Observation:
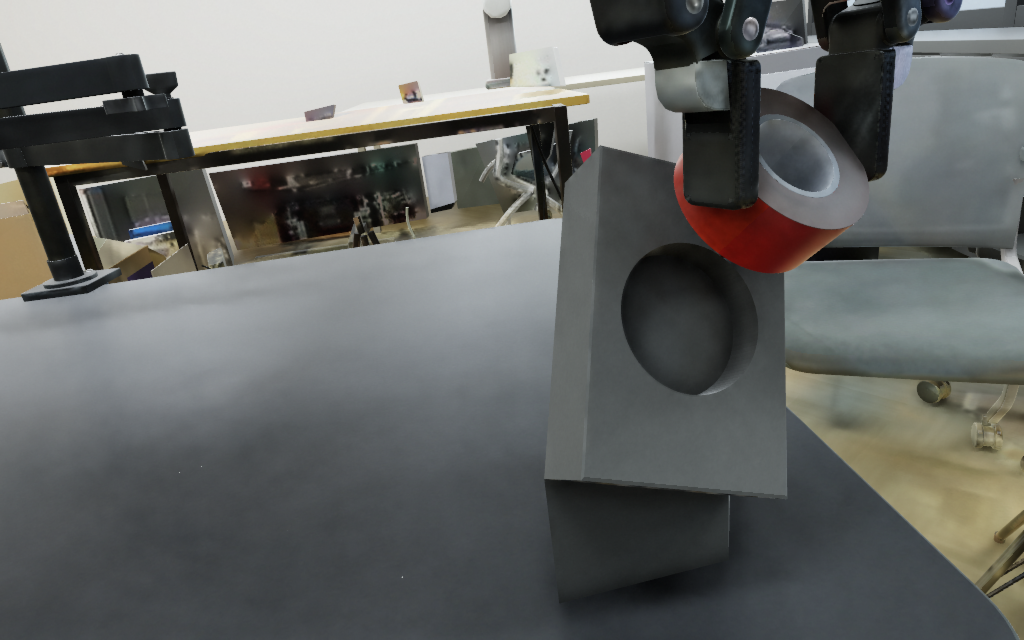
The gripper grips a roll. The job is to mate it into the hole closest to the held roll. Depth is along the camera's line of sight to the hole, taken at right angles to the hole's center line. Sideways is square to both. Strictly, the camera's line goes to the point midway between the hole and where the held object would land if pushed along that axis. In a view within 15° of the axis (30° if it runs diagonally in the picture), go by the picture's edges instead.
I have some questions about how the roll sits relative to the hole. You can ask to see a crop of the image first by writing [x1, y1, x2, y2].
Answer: [350, 0, 940, 590]
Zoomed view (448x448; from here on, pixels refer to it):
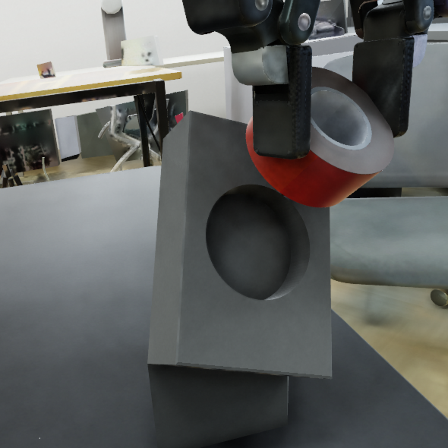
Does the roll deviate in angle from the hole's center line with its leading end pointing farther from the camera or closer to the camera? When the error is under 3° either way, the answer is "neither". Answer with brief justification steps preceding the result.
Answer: Leading end at [299, 155]
20 mm back along its center line: [330, 124]
If it were straight, that would be at [331, 136]
The difference has a component of 6.1 px farther from the camera
At about 2.0 px/mm, that's 6.1 / 2.0 = 3.0 mm
Its tail end leans asin(3.0 / 20) = 9° that way, so its leading end points closer to the camera
So: closer
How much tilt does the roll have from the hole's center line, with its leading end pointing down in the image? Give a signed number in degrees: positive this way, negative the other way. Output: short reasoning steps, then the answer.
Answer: Leading end at [299, 155]
20 mm back along its center line: [330, 124]
If it were straight, that would be at [331, 136]
The difference has a component of 10.9 px up in the image
At about 2.58 px/mm, that's 10.9 / 2.58 = 4.2 mm
Its tail end leans asin(4.2 / 20) = 12° that way, so its leading end points down in the image
So: 12
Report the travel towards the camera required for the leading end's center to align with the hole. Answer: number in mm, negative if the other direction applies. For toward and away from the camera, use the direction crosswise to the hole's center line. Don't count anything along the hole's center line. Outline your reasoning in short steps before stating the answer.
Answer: Leading end at [299, 155], hole at [259, 240]
Gap along the axis ≈ 24.5 mm
Pushed straight in, it lands at [267, 174]
Its miss has a component of 37.0 px farther from the camera
Scale that way ≈ 1.83 px/mm
Offset = 37.0 / 1.83 = 20.2 mm
So: 20.2
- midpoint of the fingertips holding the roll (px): [332, 153]
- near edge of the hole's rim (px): [213, 265]
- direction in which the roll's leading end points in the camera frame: [-0.32, 0.45, 0.84]
